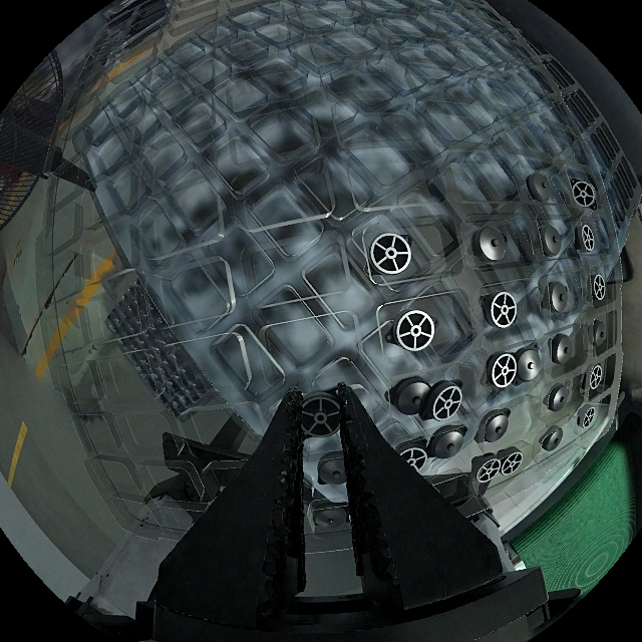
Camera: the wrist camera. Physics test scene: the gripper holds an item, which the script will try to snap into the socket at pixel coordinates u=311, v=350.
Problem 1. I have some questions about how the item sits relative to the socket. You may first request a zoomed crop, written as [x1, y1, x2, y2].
[180, 240, 460, 520]
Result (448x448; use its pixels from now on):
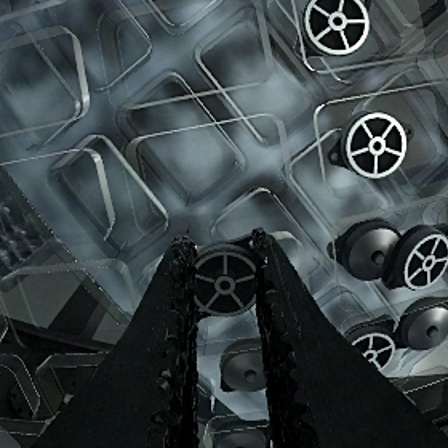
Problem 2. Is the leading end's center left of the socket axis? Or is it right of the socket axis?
right
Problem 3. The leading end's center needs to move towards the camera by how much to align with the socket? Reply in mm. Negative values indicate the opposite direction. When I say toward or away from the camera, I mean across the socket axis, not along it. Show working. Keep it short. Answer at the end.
Leading end at [225, 275], socket at [210, 176]
Gap along the axis ≈ 4.4 mm
Pushed straight in, it lands at [225, 268]
Its miss has a component of 91.4 px farther from the camera
Scale that way ≈ 3.68 px/mm
Offset = 91.4 / 3.68 = 24.8 mm
=> 24.8
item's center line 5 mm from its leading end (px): [225, 282]
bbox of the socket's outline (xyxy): [119, 108, 300, 238]
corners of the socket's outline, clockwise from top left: [119, 139], [283, 108], [300, 211], [141, 238]
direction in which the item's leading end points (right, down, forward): [0.00, -0.02, 1.00]
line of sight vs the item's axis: 21°
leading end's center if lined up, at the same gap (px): [209, 180]
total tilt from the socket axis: 4°
